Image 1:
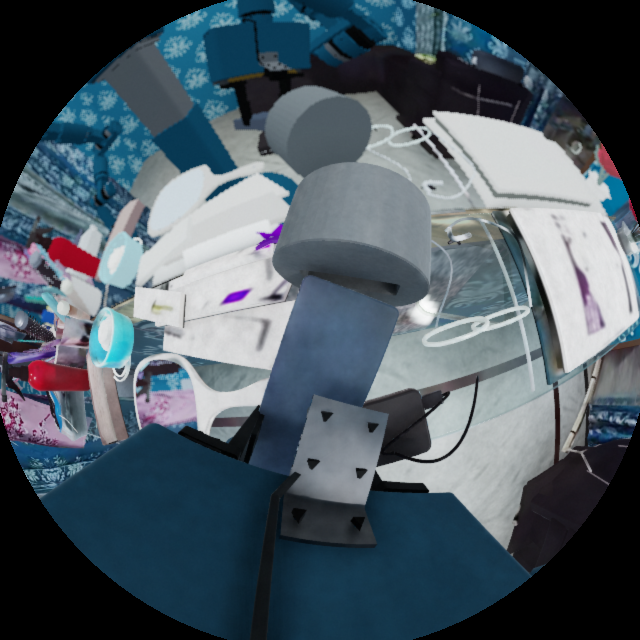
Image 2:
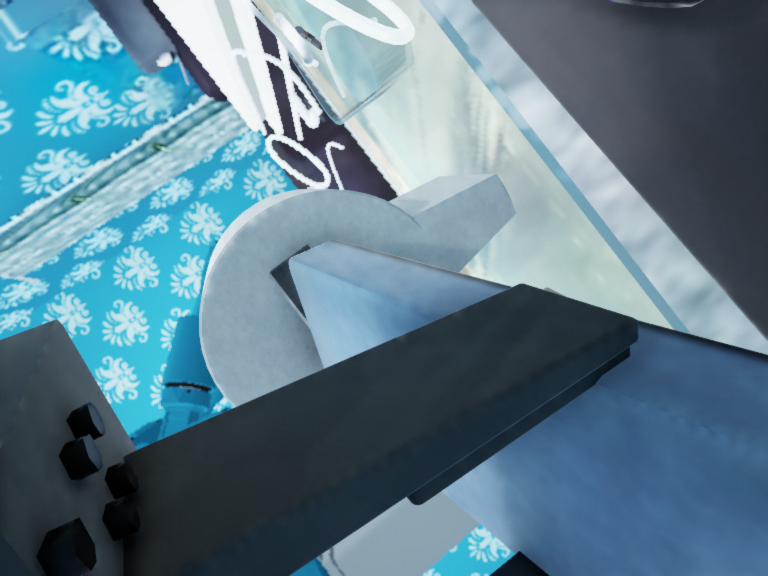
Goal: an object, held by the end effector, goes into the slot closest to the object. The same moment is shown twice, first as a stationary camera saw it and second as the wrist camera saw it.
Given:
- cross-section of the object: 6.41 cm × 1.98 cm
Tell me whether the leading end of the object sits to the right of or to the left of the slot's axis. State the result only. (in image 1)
Right
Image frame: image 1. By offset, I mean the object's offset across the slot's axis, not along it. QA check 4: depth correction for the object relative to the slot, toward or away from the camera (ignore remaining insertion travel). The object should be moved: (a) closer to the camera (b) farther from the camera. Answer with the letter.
b
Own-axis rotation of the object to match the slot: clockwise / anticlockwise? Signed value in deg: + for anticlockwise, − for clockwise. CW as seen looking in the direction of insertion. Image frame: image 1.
16
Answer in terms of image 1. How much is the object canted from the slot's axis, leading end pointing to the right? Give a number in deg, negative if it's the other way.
9
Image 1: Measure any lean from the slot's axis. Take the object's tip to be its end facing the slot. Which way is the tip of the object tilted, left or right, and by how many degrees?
Right, 9 degrees
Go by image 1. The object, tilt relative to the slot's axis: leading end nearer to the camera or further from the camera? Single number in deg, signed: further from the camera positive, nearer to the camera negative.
-13
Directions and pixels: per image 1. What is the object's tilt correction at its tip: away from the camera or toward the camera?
The tip needs 13° away from the camera.
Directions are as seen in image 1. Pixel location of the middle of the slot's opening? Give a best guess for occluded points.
[349, 282]
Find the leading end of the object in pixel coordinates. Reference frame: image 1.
[352, 291]
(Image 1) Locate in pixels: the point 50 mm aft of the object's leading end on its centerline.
[326, 364]
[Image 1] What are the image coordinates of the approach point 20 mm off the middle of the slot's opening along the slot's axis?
[343, 311]
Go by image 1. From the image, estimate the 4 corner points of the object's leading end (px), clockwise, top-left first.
[307, 273], [399, 308], [389, 307], [308, 276]
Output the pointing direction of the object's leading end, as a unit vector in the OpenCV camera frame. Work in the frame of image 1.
[0.34, -0.94, -0.06]
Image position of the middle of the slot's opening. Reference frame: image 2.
[337, 321]
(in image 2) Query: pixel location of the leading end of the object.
[332, 322]
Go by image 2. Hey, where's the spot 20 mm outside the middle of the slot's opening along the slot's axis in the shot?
[350, 336]
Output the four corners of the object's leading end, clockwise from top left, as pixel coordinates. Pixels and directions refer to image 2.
[285, 260], [332, 240], [371, 374], [333, 397]
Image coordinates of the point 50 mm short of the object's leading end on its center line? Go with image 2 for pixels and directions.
[411, 368]
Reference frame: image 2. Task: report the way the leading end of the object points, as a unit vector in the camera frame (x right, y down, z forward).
[-0.56, -0.21, 0.80]
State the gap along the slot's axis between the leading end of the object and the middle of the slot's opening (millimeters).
6.5 mm
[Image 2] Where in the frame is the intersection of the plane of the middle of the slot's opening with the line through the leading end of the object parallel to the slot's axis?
[328, 318]
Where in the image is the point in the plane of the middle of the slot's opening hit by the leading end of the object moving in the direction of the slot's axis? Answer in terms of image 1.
[354, 282]
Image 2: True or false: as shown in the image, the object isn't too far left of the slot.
False
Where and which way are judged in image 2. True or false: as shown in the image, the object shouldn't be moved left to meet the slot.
True
